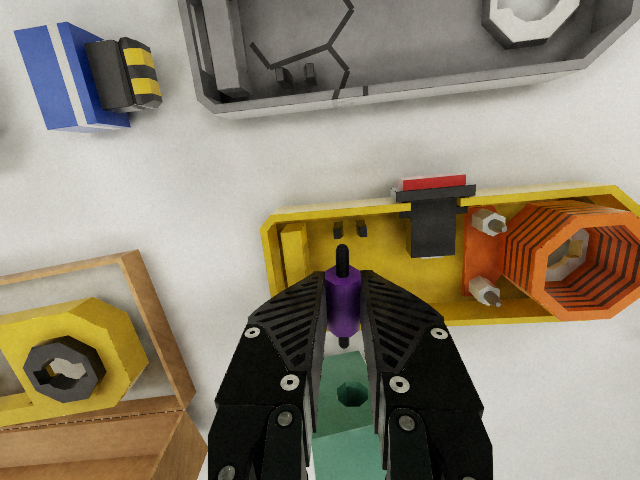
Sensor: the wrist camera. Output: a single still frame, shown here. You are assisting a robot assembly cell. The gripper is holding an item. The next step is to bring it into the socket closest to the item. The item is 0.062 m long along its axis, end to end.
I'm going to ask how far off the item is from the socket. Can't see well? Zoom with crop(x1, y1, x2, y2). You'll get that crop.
crop(210, 180, 440, 410)
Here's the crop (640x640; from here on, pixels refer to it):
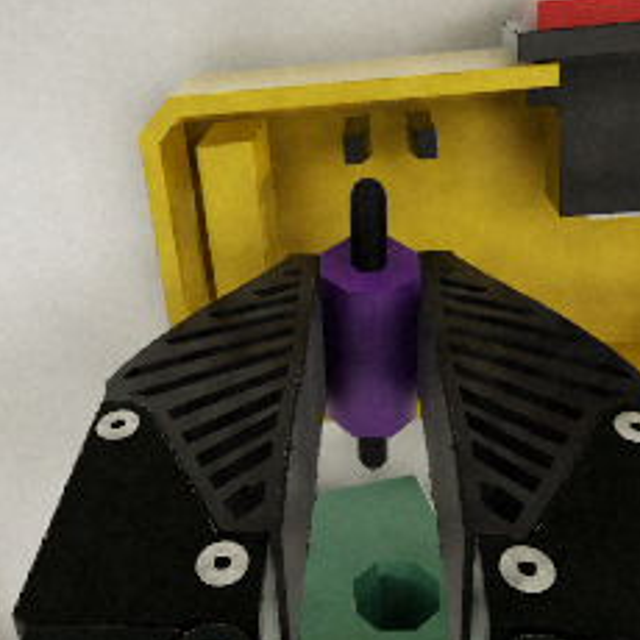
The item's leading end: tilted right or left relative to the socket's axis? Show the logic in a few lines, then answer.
Leading end at [373, 461]
50 mm back along its center line: [368, 247]
If it were straight, that would be at [353, 218]
The difference has a component of 13.5 px right
At about 5.93 px/mm, that's 13.5 / 5.93 = 2.3 mm
Its tail end leans asin(2.3 / 50) = 3° that way, so its leading end points left
Answer: left
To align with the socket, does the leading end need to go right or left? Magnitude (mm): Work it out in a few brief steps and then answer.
Leading end at [373, 461], socket at [395, 594]
Gap along the axis ≈ 32.1 mm
Pushed straight in, it lands at [384, 596]
Its miss has a component of 11.7 px left
Scale that way ≈ 4.91 px/mm
Offset = 11.7 / 4.91 = 2.4 mm
Answer: right, 2.4 mm
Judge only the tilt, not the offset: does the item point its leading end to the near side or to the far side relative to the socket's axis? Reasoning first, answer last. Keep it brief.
If it were straight, the item would be seen about 53° from end-on
It's seen about 41° from end-on
Its tail end leans 53 - 41 = 12° to the near side, so its leading end points to the far side
Answer: far side
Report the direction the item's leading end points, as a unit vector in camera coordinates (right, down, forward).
[0.05, 0.88, 0.48]
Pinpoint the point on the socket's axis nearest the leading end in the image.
[385, 459]
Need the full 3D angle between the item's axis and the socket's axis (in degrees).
13°
